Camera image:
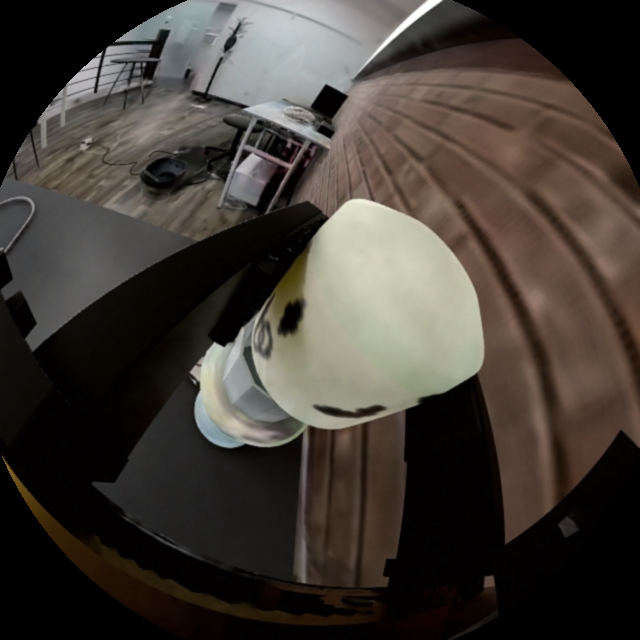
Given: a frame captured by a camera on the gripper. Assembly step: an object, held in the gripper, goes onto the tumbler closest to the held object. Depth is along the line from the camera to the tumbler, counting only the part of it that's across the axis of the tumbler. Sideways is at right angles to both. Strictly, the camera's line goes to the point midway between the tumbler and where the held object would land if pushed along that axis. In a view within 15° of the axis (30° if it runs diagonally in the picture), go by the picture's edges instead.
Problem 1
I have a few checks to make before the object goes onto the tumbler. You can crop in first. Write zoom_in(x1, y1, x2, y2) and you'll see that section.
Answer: zoom_in(180, 150, 550, 520)
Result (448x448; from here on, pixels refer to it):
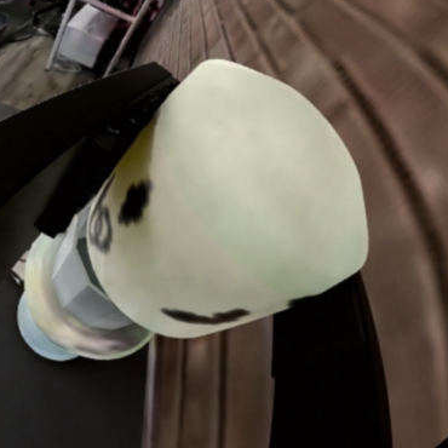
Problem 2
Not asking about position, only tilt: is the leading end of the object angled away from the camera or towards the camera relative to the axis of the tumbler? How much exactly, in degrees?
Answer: 0 deg
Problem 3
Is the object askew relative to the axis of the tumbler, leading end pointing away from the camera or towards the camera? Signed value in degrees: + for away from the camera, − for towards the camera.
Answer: 0
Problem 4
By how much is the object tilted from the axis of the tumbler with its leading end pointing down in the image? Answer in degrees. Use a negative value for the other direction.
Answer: 0
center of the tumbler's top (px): (141, 246)
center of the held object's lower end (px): (178, 244)
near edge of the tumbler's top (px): (89, 284)
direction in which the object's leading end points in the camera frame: [-0.50, 0.48, 0.72]
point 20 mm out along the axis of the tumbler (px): (164, 226)
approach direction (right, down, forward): [-0.50, 0.47, 0.72]
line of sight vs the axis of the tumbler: 34 deg
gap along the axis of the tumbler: 23 mm
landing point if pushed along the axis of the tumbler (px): (148, 264)
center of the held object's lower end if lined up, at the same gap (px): (168, 222)
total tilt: 1 deg
